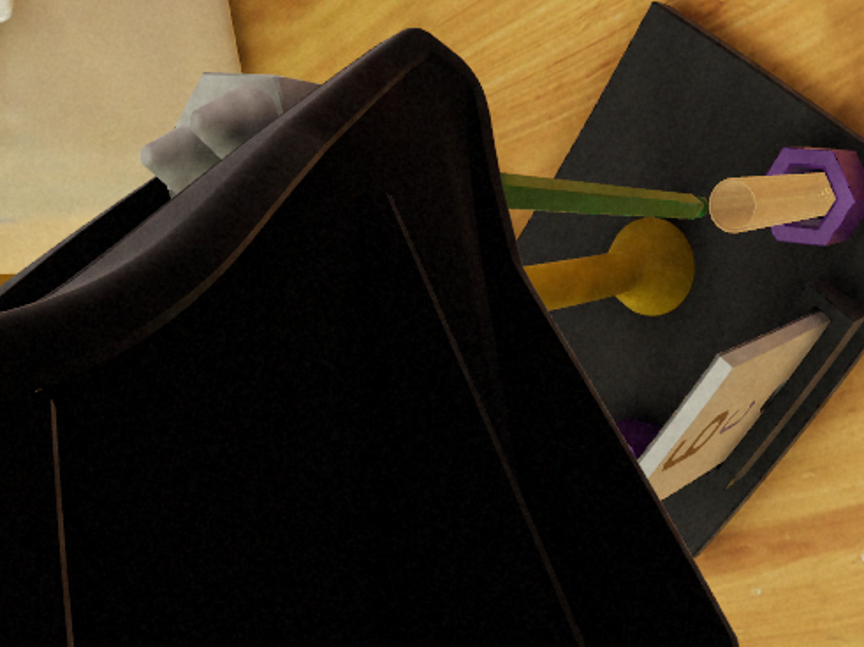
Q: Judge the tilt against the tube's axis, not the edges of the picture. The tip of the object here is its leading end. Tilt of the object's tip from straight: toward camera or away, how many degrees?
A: Away, 5°
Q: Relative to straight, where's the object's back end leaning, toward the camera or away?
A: It's leaning toward the camera.
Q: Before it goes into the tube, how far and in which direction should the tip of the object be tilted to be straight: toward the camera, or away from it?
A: 5° toward the camera
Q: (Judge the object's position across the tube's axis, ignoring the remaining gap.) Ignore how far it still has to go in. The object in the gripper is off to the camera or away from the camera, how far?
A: Away from the camera, 1.6 mm.
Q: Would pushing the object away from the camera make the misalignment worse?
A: Yes
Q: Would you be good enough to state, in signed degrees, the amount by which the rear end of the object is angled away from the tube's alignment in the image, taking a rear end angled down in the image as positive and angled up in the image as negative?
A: -4°
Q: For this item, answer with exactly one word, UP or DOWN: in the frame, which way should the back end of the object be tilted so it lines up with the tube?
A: DOWN
